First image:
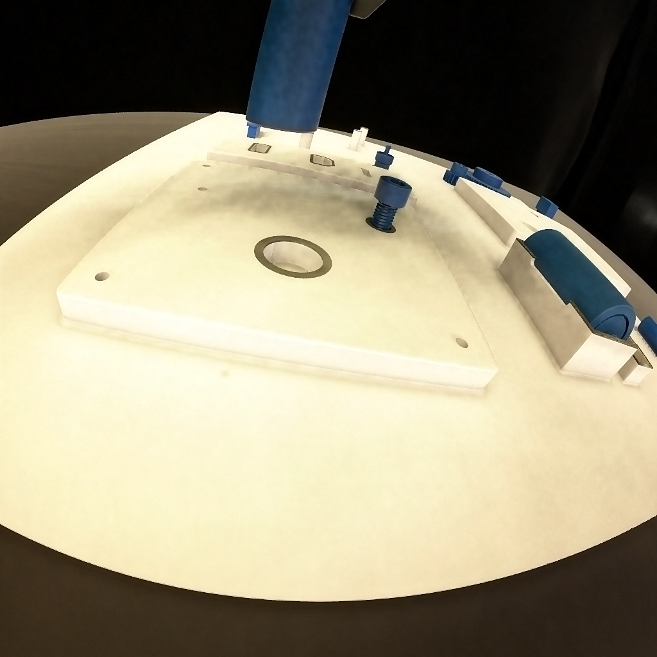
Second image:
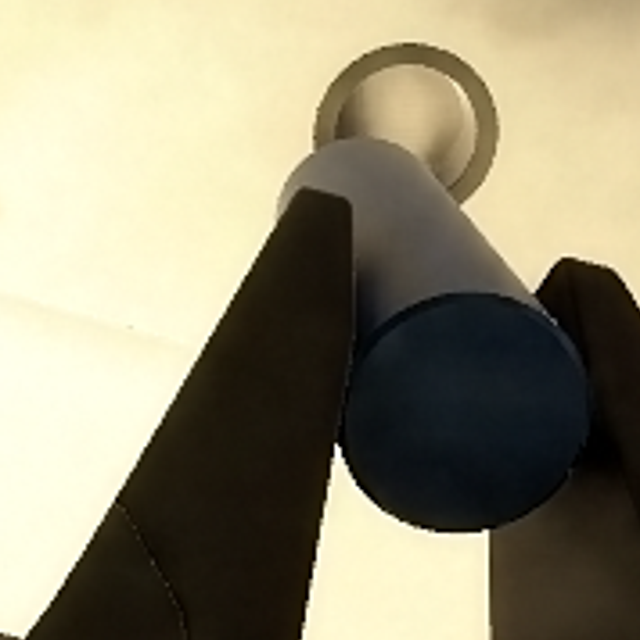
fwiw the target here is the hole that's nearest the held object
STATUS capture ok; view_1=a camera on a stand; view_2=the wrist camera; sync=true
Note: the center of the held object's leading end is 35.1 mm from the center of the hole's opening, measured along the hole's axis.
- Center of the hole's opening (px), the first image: (293, 254)
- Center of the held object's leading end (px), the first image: (281, 125)
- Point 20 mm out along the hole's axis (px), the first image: (310, 188)
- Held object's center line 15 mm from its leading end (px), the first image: (295, 61)
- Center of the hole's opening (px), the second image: (406, 135)
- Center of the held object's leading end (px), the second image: (359, 218)
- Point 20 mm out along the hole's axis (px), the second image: (440, 174)
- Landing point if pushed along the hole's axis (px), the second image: (315, 141)
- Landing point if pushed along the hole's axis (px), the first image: (255, 255)

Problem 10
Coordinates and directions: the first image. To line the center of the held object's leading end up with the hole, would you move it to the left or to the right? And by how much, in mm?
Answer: 10.2 mm right

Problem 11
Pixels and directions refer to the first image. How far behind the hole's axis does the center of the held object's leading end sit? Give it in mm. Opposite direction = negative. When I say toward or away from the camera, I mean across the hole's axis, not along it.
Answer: -4.0

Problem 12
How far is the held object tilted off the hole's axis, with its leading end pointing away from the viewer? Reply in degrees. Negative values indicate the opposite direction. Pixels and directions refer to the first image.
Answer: -0.2

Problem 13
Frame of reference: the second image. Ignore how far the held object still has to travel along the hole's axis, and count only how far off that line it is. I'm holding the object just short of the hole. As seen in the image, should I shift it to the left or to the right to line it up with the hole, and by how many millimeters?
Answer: To the right, 10.9 mm
